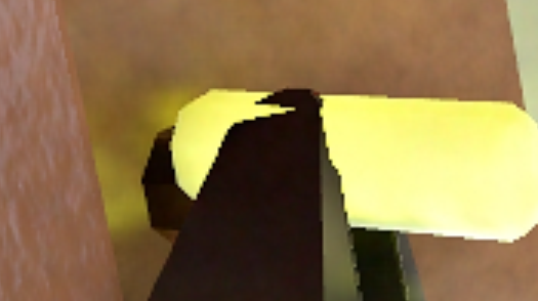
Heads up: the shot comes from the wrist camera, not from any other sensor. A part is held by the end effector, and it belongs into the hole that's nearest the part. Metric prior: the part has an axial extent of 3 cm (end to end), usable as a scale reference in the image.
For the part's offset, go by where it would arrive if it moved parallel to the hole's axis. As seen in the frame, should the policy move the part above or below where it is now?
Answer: Below
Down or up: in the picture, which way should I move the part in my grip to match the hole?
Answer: down
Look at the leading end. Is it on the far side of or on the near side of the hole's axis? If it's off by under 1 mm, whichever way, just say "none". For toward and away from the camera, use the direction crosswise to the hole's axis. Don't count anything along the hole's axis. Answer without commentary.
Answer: none
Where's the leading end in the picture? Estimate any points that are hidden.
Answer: [194, 149]
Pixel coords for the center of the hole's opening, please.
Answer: [185, 183]
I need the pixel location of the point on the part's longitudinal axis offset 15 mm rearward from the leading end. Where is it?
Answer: [355, 159]
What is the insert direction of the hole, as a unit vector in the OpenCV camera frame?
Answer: [-0.76, 0.06, 0.65]
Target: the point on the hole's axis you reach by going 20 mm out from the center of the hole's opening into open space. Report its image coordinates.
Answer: [404, 199]
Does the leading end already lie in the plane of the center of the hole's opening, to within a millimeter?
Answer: yes
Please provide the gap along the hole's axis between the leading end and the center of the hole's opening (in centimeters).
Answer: 0.02
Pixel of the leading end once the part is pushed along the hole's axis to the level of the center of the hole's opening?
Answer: [193, 149]
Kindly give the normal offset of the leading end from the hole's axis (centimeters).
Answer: 0.26
